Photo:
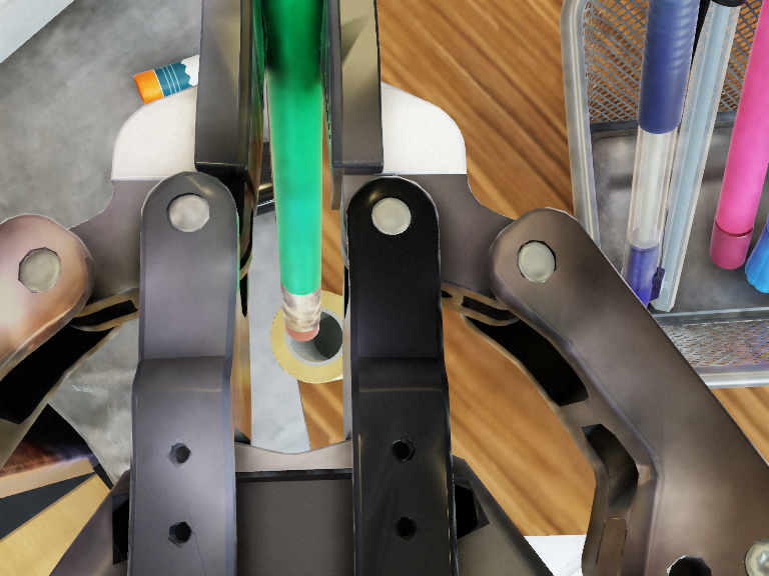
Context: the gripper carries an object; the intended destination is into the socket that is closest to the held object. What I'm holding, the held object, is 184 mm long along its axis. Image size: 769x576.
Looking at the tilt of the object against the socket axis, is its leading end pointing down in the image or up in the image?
Down

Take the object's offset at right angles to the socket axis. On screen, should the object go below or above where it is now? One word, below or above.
below

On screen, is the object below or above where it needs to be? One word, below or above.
above

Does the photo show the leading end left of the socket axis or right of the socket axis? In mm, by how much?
Right, 0.7 mm

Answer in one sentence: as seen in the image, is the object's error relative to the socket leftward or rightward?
Its error is rightward.

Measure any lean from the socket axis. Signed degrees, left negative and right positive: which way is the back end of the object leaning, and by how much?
+9°

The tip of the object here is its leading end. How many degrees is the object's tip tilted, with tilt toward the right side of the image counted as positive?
-9°
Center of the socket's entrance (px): (315, 336)
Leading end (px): (302, 328)
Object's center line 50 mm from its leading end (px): (296, 218)
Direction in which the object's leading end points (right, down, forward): [-0.06, 0.50, 0.87]
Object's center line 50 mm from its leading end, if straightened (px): (252, 323)
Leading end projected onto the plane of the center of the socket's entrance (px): (318, 330)
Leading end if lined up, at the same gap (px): (299, 335)
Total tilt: 27°
